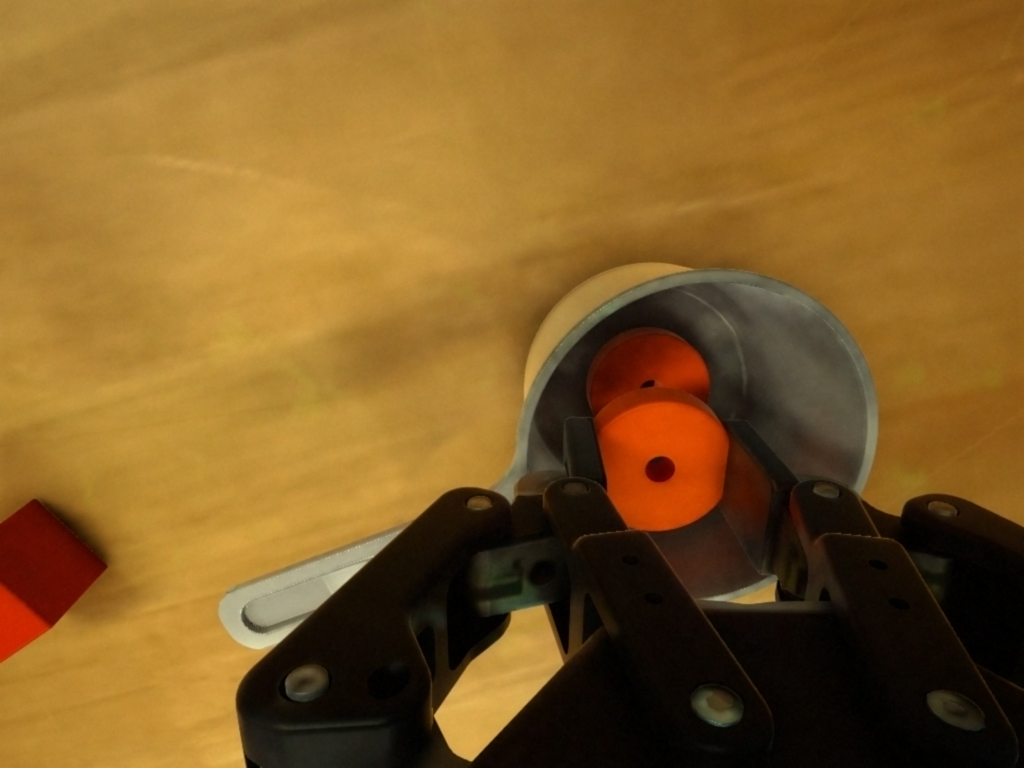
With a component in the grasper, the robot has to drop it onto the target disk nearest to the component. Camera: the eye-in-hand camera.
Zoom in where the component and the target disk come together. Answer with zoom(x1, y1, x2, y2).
zoom(460, 290, 740, 570)
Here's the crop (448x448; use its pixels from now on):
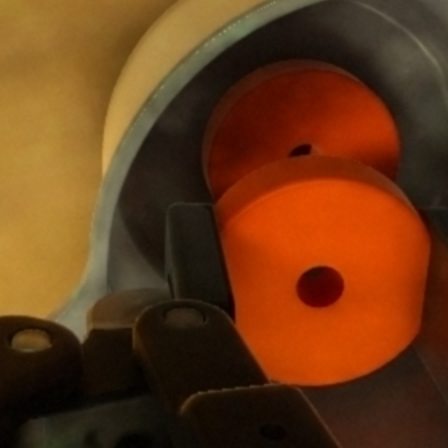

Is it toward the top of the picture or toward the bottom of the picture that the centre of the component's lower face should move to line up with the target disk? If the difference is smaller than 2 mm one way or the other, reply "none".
Up

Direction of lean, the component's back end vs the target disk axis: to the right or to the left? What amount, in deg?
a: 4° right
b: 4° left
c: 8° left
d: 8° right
b

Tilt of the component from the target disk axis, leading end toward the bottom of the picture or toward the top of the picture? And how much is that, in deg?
4° up

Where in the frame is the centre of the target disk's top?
(305,165)

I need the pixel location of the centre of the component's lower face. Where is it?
(307,257)

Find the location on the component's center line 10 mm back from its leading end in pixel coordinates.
(319,287)

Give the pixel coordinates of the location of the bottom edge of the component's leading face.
(299,353)

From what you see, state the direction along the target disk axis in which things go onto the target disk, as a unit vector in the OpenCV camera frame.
[-0.05, -0.31, 0.95]

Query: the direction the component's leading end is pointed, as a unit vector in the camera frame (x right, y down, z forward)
[0.02, -0.37, 0.93]

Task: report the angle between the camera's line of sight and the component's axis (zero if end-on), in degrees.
30

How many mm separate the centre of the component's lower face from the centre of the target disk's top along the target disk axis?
30.4 mm

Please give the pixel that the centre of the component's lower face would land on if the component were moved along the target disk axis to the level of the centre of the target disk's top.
(267,193)
